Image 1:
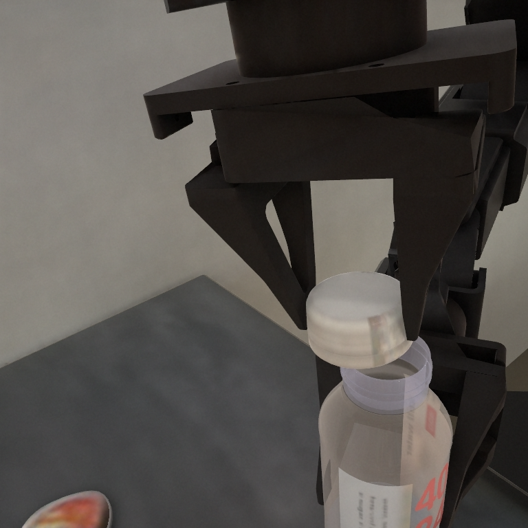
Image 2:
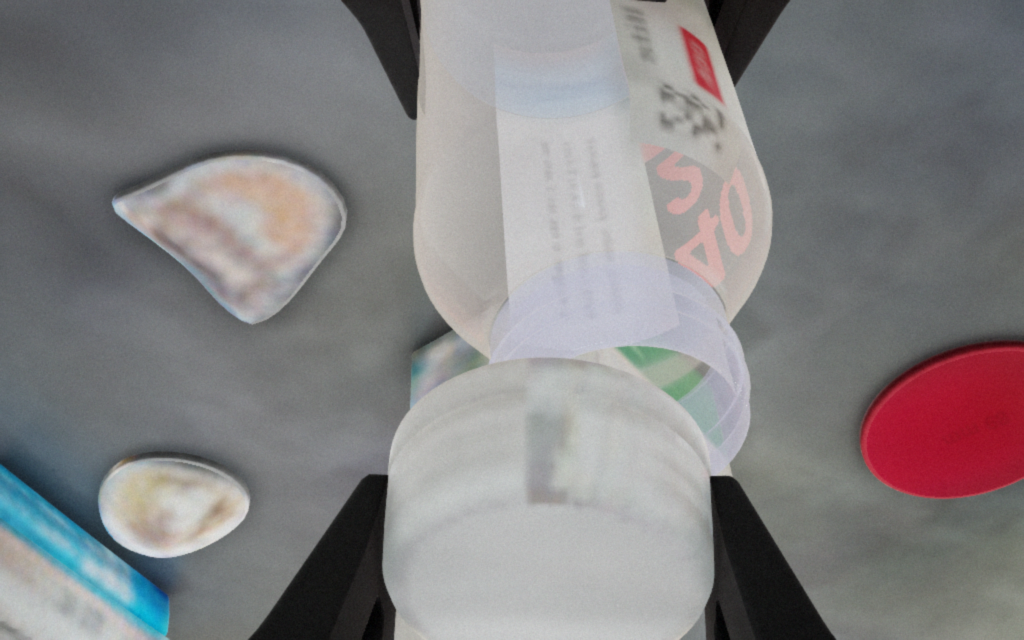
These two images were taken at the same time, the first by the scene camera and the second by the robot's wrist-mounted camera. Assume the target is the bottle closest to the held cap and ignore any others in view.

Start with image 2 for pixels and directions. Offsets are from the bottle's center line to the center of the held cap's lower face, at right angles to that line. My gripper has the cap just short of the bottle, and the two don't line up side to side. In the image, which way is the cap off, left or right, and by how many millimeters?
Left, 10.2 mm
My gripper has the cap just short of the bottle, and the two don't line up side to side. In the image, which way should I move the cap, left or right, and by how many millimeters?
Right, 10.2 mm
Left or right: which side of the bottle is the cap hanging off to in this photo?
left
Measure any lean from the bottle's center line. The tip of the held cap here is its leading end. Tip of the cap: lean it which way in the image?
Left
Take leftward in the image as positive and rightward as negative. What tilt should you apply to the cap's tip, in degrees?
5°
